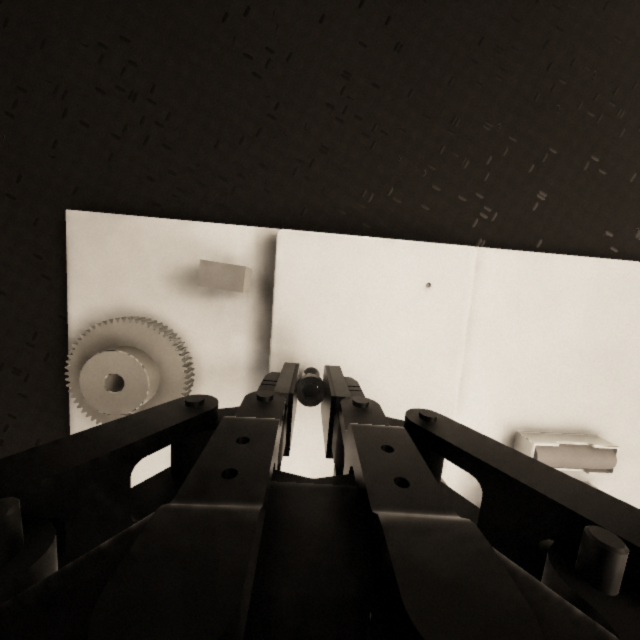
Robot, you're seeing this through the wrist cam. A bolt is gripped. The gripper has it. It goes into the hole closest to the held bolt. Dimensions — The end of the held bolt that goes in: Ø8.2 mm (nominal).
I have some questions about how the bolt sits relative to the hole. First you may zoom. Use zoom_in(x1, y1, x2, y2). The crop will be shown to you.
zoom_in(260, 320, 360, 420)
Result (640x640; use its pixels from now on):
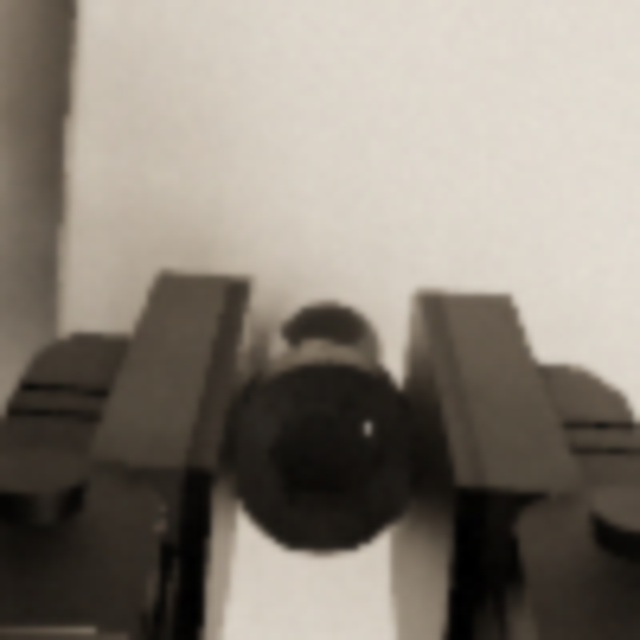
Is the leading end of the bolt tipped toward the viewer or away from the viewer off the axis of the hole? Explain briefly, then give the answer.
If it were straight, the bolt would be seen about 19° from end-on
It's seen about 9° from end-on
Its back end leans 19 - 9 = 10° toward the viewer, so its leading end points away from the viewer
=> Away
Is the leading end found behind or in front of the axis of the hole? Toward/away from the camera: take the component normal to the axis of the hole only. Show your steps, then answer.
Leading end at (315, 390), hole at (326, 356)
Gap along the axis ≈ 4.2 mm
Pushed straight in, it lands at (314, 374)
Its miss has a component of 16.9 px away from the viewer
Scale that way ≈ 11.58 px/mm
Offset = 16.9 / 11.58 = 1.5 mm
=> Behind
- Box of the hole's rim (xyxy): [273, 304, 379, 407]
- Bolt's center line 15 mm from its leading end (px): (320, 422)
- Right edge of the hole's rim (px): (380, 352)
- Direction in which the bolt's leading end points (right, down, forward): [-0.06, 0.06, 1.00]
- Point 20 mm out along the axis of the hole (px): (332, 441)
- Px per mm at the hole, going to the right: 11.9
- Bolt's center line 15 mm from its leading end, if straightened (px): (319, 457)
